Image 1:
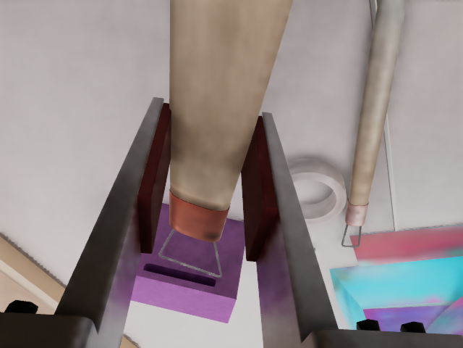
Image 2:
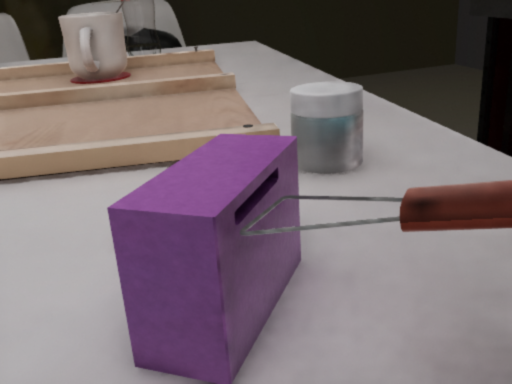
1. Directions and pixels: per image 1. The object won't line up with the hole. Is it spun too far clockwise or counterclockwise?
It's spun 5° too far clockwise.
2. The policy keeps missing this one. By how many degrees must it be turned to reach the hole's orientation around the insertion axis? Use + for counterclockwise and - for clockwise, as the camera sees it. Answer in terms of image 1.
5°
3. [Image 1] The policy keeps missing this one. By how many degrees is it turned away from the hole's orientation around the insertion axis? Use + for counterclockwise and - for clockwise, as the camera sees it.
-5°
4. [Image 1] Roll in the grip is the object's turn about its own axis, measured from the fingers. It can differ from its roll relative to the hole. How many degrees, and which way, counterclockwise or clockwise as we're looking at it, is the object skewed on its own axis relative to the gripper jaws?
16 degrees clockwise
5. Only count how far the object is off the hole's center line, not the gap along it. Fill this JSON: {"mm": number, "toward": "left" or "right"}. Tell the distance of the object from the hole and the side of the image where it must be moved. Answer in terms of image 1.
{"mm": 6, "toward": "left"}
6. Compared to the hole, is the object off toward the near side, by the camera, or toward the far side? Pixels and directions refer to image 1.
Toward the far side, 4 mm.
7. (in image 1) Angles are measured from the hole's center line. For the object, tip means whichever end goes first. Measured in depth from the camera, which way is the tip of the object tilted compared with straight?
Away from the camera
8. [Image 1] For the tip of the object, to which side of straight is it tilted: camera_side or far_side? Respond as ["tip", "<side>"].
["tip", "far_side"]
